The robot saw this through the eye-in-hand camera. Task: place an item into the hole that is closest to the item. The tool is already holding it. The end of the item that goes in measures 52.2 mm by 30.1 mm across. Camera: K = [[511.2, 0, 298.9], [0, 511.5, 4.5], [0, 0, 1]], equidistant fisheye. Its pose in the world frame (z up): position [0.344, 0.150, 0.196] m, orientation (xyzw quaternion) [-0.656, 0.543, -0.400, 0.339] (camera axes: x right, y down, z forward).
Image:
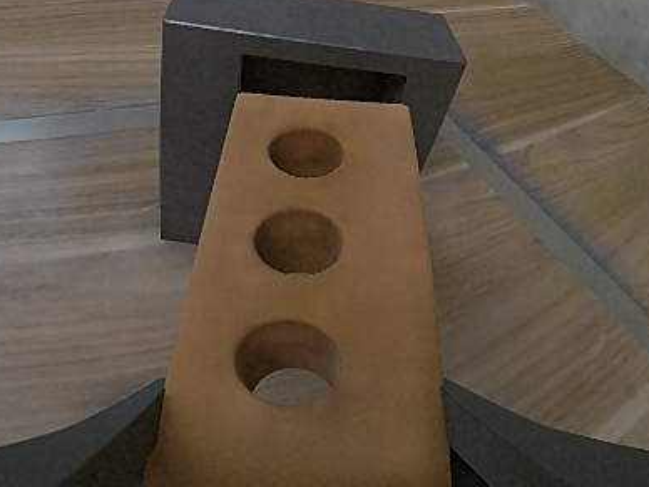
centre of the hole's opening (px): (318, 108)
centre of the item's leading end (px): (323, 135)
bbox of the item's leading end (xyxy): [238, 90, 414, 172]
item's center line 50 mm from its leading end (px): (314, 276)
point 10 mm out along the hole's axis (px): (320, 127)
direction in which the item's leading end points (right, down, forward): [0.08, -0.48, 0.87]
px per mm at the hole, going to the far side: 2.3
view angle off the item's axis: 44°
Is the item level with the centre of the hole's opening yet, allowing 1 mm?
no
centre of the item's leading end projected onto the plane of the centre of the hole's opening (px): (320, 98)
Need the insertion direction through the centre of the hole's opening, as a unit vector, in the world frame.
[0.99, 0.11, 0.00]
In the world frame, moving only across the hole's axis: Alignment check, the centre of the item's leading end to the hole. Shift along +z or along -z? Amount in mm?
-z, 4.1 mm
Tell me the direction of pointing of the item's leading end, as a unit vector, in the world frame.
[1.00, 0.02, 0.04]
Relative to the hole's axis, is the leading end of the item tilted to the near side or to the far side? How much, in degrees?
near side, 1°
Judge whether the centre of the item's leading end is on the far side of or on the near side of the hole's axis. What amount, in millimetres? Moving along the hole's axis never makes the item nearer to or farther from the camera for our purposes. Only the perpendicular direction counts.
near side, 4.0 mm
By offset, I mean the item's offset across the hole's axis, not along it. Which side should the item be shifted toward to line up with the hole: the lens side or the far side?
the far side
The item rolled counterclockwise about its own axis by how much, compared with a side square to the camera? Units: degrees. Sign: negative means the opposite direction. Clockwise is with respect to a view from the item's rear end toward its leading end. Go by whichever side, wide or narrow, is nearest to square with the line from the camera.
-1
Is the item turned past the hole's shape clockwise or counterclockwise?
counterclockwise
